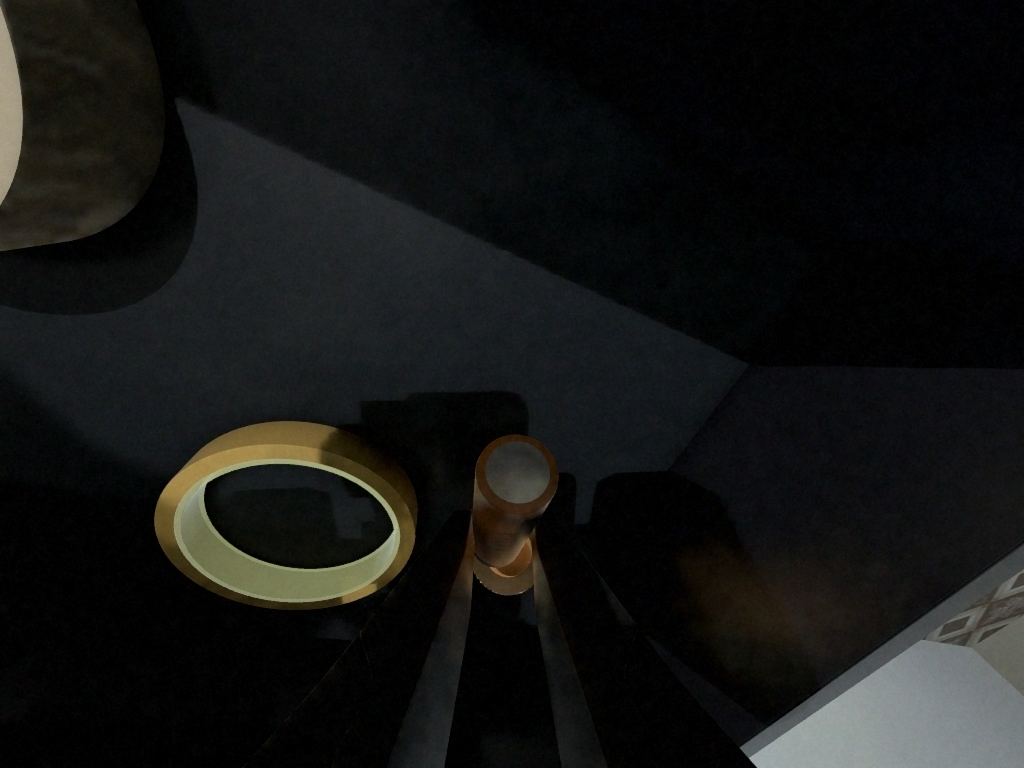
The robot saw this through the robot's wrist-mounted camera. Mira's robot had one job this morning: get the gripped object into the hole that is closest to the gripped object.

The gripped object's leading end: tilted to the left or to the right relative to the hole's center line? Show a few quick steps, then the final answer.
Leading end at (495, 541)
50 mm back along its center line: (517, 471)
If it were straight, that would be at (474, 517)
The difference has a component of 41.7 px to the right
At about 6.15 px/mm, that's 41.7 / 6.15 = 6.8 mm
Its rear end leans asin(6.8 / 50) = 8° that way, so its leading end points to the left
=> left
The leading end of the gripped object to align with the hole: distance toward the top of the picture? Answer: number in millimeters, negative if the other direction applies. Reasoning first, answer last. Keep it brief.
Leading end at (495, 541), hole at (508, 550)
Gap along the axis ≈ 18.5 mm
Pushed straight in, it lands at (499, 545)
Its miss has a component of 5.4 px toward the top of the picture
Scale that way ≈ 3.41 px/mm
Offset = 5.4 / 3.41 = 1.6 mm
=> -1.6
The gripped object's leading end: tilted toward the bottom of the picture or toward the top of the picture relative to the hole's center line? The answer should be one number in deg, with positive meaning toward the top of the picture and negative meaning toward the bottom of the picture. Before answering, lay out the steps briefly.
Leading end at (495, 541)
50 mm back along its center line: (517, 471)
If it were straight, that would be at (474, 517)
The difference has a component of 46.3 px toward the top of the picture
At about 6.32 px/mm, that's 46.3 / 6.32 = 7.3 mm
Its rear end leans asin(7.3 / 50) = 8° that way, so its leading end points toward the bottom of the picture
=> -8
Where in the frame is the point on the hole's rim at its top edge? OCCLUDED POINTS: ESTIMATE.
(508, 525)
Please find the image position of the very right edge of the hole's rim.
(532, 550)
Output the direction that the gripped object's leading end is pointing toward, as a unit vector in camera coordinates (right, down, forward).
[-0.11, 0.58, 0.81]
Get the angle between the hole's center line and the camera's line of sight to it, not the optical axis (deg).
3°
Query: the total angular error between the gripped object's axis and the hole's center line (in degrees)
12°
